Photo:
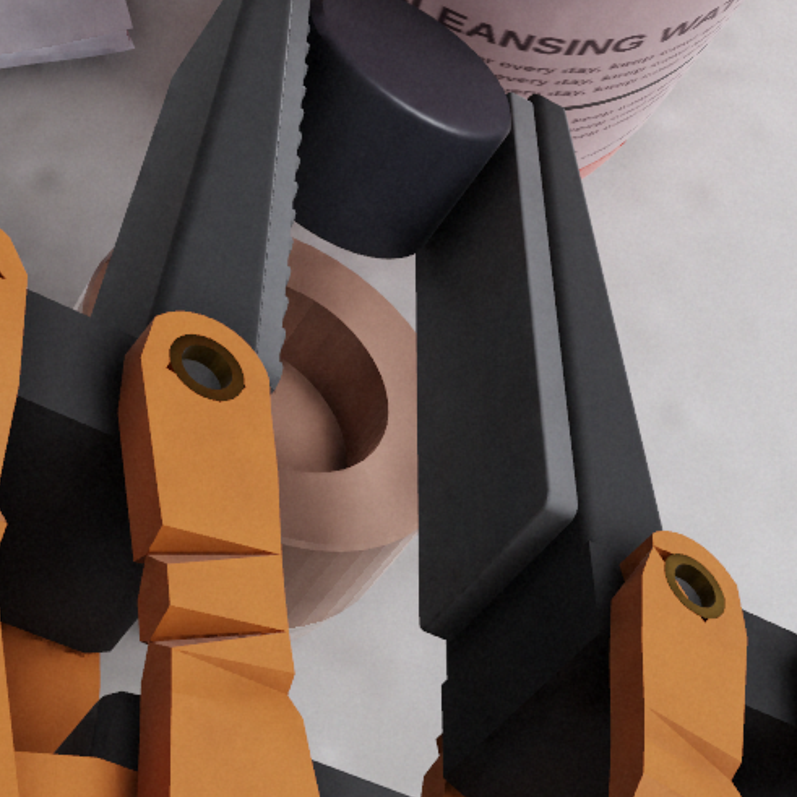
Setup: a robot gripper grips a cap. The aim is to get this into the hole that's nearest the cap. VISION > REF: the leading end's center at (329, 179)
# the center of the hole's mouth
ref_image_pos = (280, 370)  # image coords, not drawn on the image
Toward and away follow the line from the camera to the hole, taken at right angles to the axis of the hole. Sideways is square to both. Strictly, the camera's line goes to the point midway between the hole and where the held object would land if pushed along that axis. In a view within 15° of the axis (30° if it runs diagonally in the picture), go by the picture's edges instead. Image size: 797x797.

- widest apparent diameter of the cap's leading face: 230 px
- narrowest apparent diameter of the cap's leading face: 105 px
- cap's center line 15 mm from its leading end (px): (400, 80)
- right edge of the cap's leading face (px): (423, 247)
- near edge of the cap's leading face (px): (296, 224)
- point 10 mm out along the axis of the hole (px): (317, 317)
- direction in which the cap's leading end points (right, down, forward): [-0.54, 0.73, 0.43]
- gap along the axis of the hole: 26.1 mm
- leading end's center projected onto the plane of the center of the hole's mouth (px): (231, 326)
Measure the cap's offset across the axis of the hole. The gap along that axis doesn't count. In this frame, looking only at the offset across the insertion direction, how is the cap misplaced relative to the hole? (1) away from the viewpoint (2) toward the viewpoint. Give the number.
1
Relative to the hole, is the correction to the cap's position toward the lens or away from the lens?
Toward the lens
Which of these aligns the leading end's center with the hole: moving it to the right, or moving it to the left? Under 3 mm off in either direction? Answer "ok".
right
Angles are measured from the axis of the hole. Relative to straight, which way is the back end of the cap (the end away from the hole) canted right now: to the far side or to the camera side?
Far side
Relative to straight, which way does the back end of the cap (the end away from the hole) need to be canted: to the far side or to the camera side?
Camera side
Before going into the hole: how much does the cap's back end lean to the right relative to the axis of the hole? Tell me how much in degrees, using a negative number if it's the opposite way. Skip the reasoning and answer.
1
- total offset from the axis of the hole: 8.1 mm
